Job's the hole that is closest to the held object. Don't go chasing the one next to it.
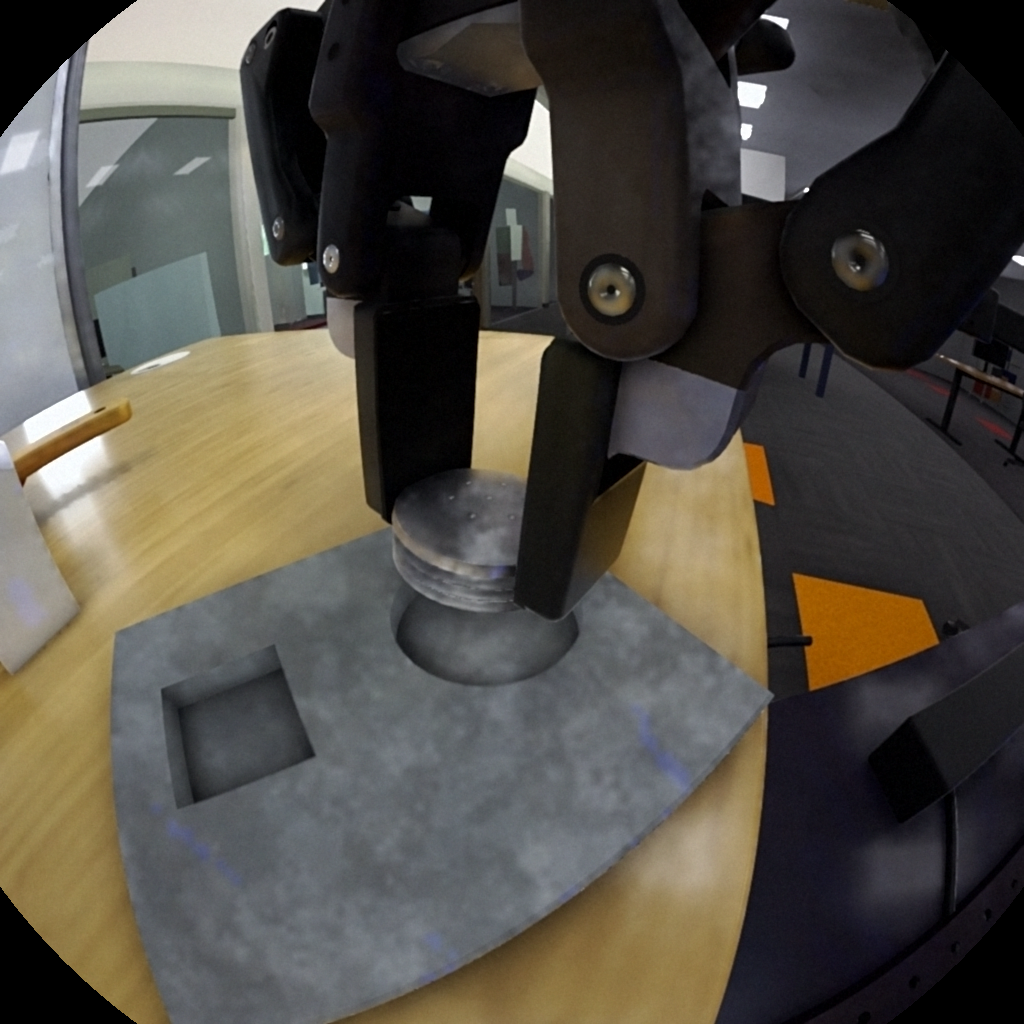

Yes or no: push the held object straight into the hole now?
No. Tilt the held object's back end 8° left, pivoting on its leading end. Then push it straight in.
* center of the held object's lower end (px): (481, 550)
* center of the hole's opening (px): (486, 606)
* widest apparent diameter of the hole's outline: 193 px
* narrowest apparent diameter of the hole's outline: 138 px
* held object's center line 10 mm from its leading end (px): (488, 501)
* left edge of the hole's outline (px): (390, 609)
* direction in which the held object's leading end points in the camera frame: [-0.14, 0.85, 0.51]
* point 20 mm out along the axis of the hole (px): (482, 517)
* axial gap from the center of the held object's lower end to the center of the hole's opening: 11.8 mm
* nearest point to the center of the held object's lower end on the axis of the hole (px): (484, 557)
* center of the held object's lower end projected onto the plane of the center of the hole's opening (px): (483, 599)
